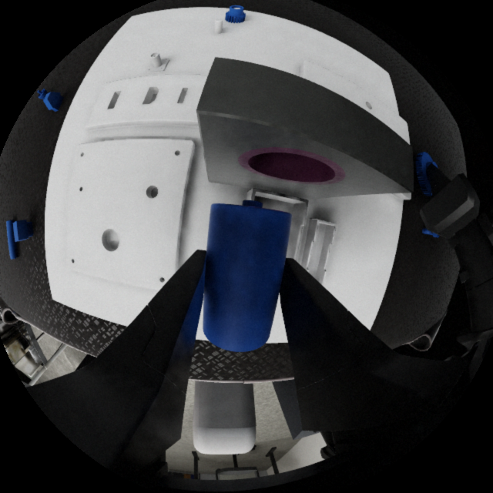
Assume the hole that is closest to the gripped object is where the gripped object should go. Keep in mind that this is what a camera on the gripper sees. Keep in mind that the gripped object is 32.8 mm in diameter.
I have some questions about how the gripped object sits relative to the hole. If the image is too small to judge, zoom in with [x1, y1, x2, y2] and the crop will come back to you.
[140, 100, 400, 360]
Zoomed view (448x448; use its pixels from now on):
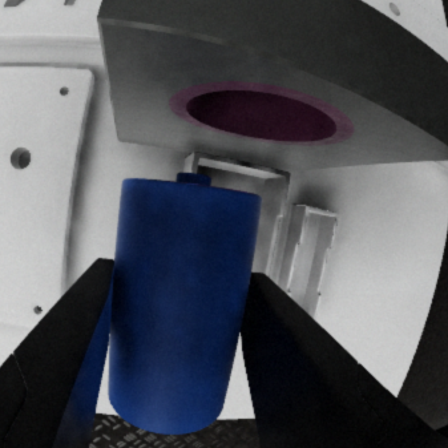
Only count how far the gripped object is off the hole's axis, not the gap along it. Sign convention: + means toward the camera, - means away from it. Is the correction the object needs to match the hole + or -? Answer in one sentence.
The correction is +.
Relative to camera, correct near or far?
Near
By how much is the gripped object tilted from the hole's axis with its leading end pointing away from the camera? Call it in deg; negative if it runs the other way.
-2
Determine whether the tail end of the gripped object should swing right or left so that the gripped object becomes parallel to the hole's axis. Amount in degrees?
1° left
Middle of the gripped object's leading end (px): [194, 174]
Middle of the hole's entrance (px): [260, 120]
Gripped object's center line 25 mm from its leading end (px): [181, 278]
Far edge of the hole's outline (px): [252, 137]
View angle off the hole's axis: 73°
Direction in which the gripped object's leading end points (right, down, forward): [0.12, -0.98, -0.18]
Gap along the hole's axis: 14 mm
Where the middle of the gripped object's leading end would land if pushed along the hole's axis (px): [203, 116]
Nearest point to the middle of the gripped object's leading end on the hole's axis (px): [252, 181]
